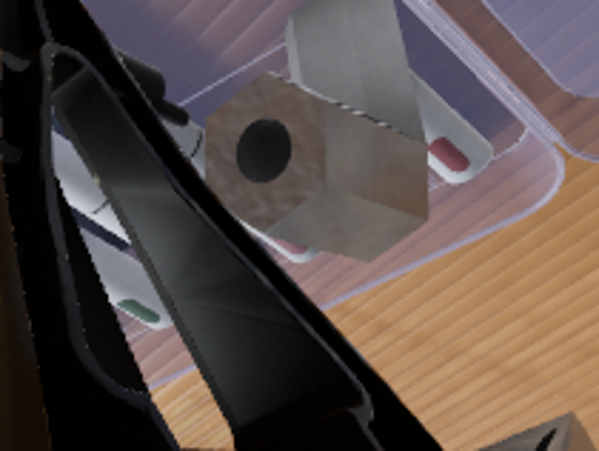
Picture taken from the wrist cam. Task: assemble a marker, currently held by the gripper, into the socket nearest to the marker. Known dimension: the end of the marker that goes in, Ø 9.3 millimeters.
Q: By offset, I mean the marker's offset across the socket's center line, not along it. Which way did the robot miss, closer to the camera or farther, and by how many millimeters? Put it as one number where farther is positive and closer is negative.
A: -4 mm
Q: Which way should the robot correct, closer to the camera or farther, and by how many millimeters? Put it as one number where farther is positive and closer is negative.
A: +4 mm
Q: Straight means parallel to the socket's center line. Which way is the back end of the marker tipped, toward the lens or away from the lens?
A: Away from the lens
